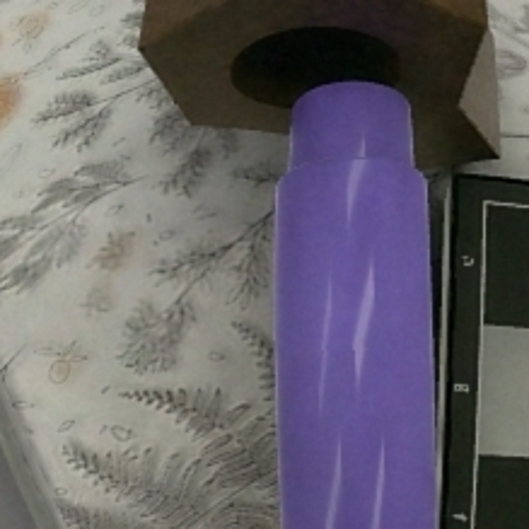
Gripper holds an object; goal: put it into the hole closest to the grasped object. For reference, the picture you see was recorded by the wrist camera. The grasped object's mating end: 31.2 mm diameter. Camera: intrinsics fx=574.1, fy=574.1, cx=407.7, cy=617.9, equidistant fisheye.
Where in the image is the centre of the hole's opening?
[316, 72]

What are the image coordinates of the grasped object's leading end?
[351, 106]

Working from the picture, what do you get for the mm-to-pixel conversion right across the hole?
4.9

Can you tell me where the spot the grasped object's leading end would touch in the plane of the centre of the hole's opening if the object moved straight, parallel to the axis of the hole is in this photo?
[351, 86]

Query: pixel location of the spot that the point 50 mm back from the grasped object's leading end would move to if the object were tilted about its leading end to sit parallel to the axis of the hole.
[352, 316]

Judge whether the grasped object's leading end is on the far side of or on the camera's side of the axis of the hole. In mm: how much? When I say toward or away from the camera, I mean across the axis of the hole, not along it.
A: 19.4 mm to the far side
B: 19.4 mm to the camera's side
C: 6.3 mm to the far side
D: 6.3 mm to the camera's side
C

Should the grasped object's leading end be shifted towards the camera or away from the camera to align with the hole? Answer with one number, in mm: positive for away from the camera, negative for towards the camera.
-6.3

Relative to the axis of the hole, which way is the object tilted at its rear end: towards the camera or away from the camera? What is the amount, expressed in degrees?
towards, 0.6°

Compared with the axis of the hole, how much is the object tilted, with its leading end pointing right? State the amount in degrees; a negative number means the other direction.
-0.1
